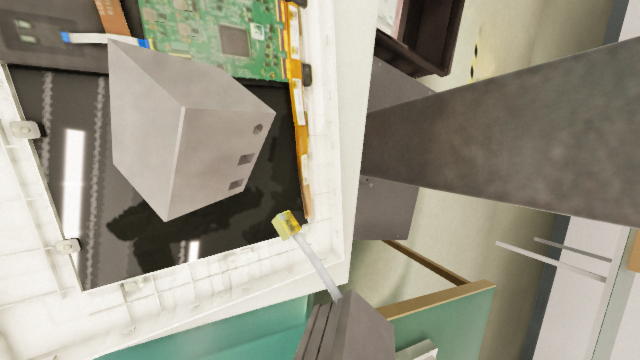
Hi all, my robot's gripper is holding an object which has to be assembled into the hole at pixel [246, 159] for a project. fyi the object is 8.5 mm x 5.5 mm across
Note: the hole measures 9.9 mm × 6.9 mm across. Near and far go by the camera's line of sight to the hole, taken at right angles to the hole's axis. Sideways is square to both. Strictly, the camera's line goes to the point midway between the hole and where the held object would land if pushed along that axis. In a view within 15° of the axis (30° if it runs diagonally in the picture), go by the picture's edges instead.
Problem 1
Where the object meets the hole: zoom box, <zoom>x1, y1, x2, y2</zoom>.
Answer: <zoom>190, 120, 370, 300</zoom>
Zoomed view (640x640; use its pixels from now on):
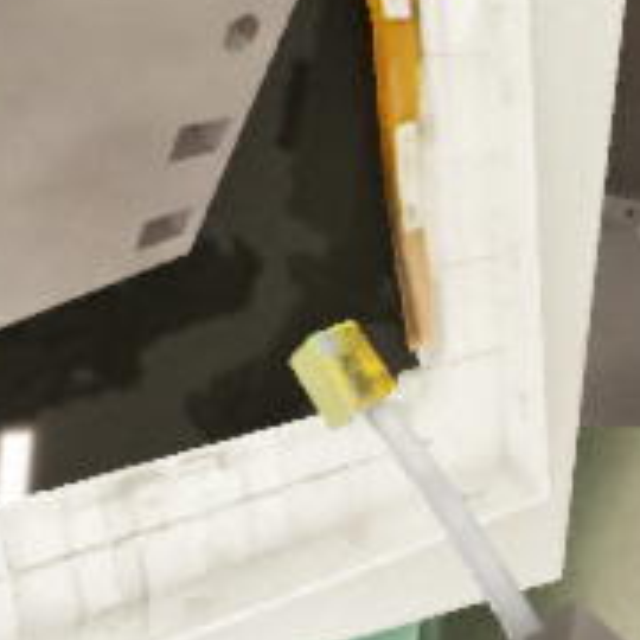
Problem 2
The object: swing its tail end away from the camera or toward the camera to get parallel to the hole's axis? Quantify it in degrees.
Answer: Away, 1°
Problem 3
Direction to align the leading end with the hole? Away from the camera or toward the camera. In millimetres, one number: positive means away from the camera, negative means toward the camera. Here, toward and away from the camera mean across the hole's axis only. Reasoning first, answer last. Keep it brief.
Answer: Leading end at [321, 337], hole at [200, 139]
Gap along the axis ≈ 35.5 mm
Pushed straight in, it lands at [145, 172]
Its miss has a component of 13.1 px toward the camera
Scale that way ≈ 3.75 px/mm
Offset = 13.1 / 3.75 = 3.5 mm
=> 3.5
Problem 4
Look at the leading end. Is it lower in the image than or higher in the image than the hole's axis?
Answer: Lower
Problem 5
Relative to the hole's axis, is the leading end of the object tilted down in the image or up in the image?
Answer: Up
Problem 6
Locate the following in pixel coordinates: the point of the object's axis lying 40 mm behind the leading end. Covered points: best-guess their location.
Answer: [496, 617]
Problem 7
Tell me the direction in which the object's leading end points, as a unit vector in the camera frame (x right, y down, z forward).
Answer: [-0.57, -0.78, 0.25]
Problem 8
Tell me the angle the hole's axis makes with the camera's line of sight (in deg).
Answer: 59°
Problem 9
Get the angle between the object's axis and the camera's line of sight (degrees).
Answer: 77°
